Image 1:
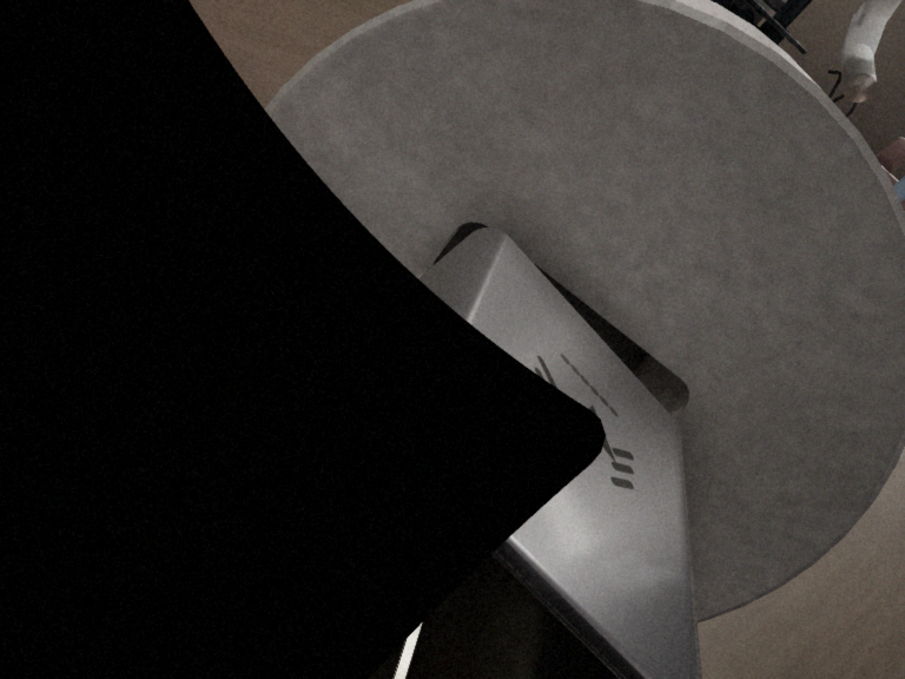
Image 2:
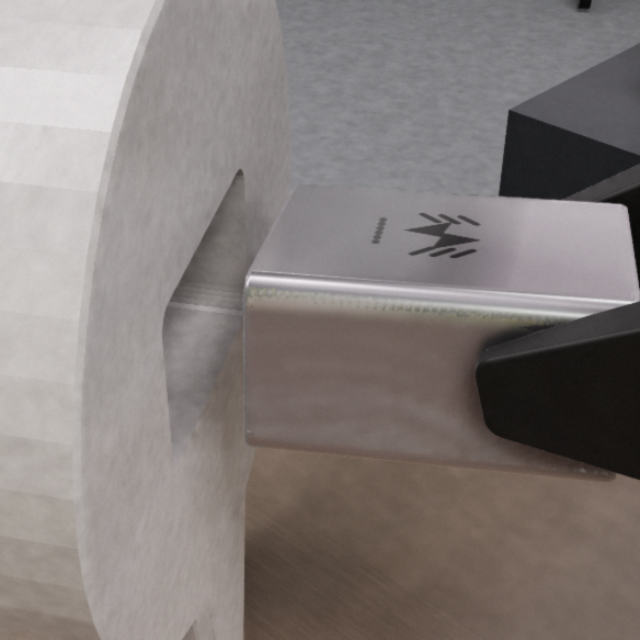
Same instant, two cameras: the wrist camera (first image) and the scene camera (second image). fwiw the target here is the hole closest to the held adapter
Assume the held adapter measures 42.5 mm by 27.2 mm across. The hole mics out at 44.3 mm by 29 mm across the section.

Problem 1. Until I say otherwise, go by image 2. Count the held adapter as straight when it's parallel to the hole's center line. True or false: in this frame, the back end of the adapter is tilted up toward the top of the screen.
True
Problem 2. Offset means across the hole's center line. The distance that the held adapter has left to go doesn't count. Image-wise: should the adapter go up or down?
Down
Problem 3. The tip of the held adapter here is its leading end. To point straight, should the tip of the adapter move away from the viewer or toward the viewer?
away
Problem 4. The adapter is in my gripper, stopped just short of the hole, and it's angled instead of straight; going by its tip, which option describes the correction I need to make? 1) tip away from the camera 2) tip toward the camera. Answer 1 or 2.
1
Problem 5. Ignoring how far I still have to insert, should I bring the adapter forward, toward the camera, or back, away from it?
I should bring it back.
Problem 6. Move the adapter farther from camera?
Yes
